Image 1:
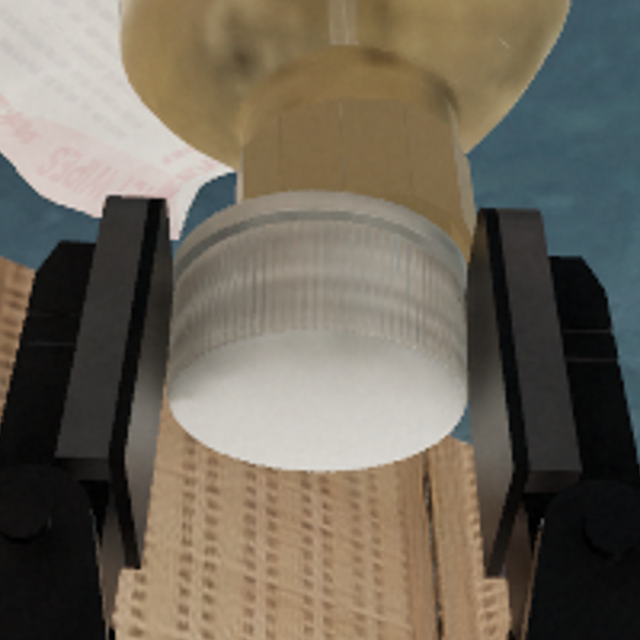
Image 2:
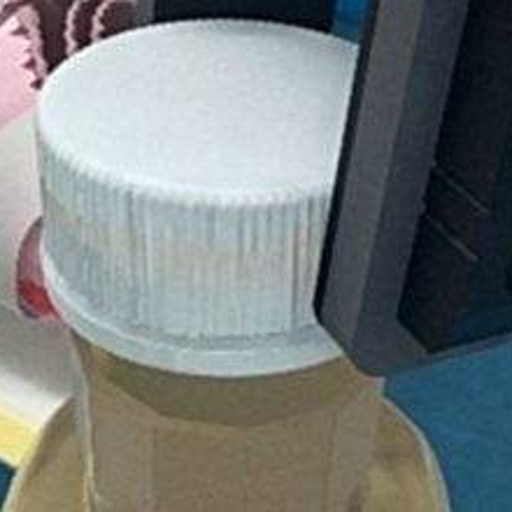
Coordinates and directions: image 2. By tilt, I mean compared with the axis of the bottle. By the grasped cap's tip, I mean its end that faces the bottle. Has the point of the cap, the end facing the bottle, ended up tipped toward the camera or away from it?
Toward the camera

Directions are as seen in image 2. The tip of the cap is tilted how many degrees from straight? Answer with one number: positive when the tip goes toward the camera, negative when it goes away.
+3°

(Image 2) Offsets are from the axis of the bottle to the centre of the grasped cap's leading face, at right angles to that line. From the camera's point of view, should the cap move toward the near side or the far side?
Toward the near side.
